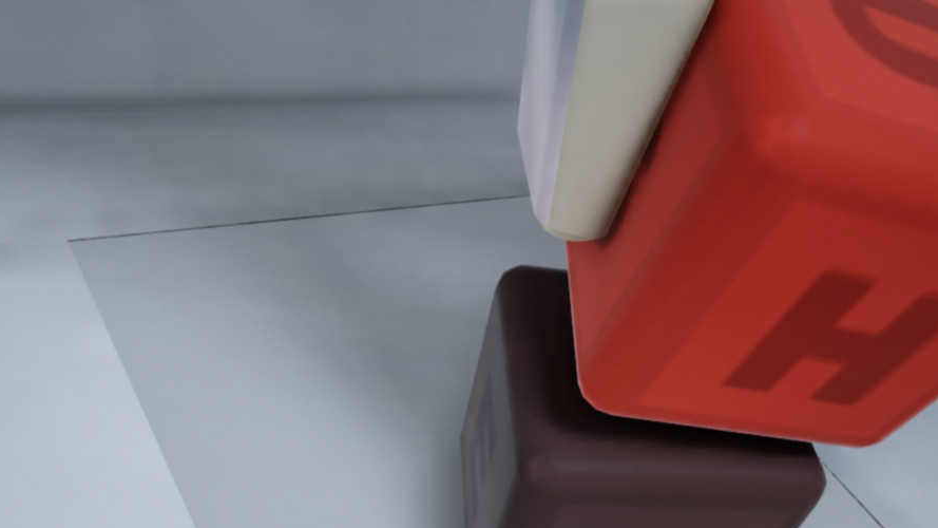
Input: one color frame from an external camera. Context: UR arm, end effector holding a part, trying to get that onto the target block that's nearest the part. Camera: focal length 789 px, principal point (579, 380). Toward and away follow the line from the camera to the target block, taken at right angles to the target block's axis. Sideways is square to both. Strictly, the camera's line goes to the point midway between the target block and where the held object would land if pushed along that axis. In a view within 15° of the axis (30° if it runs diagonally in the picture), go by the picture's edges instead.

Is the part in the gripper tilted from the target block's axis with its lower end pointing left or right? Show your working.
Lower end at (704, 309)
30 mm back along its center line: (879, 82)
If it were straight, that would be at (831, 40)
The difference has a component of 59.8 px right
At about 12.17 px/mm, that's 59.8 / 12.17 = 4.9 mm
Its rear end leans asin(4.9 / 30) = 9° that way, so its lower end points left
=> Left
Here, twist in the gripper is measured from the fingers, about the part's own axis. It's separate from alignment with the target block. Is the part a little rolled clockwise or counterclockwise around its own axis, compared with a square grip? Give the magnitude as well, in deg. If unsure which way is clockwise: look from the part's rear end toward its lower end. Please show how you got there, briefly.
Across its lower end, its midline runs from (564, 282) to (827, 333)
Square in the fingers, that would run from (564, 285) to (827, 331)
So it's rolled about 1° clockwise
=> 1 degree clockwise
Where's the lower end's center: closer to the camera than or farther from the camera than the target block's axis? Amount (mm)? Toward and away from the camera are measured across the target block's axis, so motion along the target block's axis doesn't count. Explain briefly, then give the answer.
Lower end at (704, 309), target block at (659, 359)
Gap along the axis ≈ 6.3 mm
Pushed straight on, it lands at (684, 351)
Its miss has a component of 17.3 px farther from the camera
Scale that way ≈ 5.34 px/mm
Offset = 17.3 / 5.34 = 3.2 mm
=> 3.2 mm farther
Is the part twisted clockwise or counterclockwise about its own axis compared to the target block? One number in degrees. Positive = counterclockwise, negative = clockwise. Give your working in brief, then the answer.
Across its lower end, its midline runs from (564, 282) to (827, 333)
Matched to the target block, that would run from (564, 283) to (827, 332)
So it's rolled about 1° clockwise
=> -1
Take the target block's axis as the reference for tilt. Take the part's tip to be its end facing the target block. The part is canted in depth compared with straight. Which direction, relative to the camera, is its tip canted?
Away from the camera
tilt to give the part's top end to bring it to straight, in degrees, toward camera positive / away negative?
-7°
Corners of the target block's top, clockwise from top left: (507, 255), (746, 286), (836, 479), (535, 463)
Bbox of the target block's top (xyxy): [507, 255, 836, 479]
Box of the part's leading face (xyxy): [554, 174, 867, 457]
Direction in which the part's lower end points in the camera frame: [-0.35, 0.55, 0.76]
